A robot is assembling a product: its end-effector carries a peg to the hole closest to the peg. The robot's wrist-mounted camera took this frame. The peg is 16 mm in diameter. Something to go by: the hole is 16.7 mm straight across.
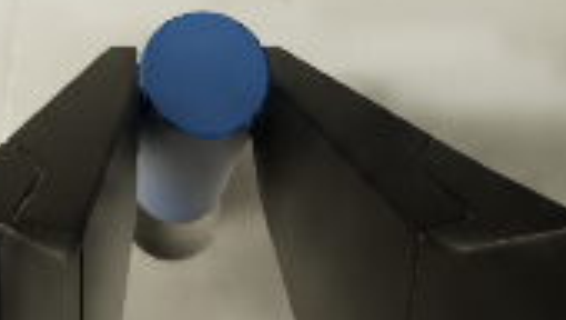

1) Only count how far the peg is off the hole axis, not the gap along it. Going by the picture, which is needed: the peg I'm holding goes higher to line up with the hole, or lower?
lower

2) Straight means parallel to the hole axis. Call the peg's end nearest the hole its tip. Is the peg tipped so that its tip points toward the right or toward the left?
Its tip points toward the left.

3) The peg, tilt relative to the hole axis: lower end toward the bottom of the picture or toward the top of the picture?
down

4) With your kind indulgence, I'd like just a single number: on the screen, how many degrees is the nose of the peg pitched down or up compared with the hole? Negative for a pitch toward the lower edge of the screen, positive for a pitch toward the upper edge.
-3°

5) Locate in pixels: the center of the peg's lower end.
[177, 175]

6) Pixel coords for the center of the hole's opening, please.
[171, 206]

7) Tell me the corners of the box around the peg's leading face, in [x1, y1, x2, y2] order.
[130, 128, 223, 225]

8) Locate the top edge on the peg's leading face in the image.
[176, 128]

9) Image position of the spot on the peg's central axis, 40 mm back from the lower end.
[198, 96]

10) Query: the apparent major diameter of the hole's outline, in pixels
103 px

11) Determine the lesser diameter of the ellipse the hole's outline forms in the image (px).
95 px

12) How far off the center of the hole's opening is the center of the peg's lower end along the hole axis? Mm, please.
Unclear from nearly end-on: roughly 0 to 8 mm. A side view would help.

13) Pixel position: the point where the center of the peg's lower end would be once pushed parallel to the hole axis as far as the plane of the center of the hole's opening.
[177, 180]
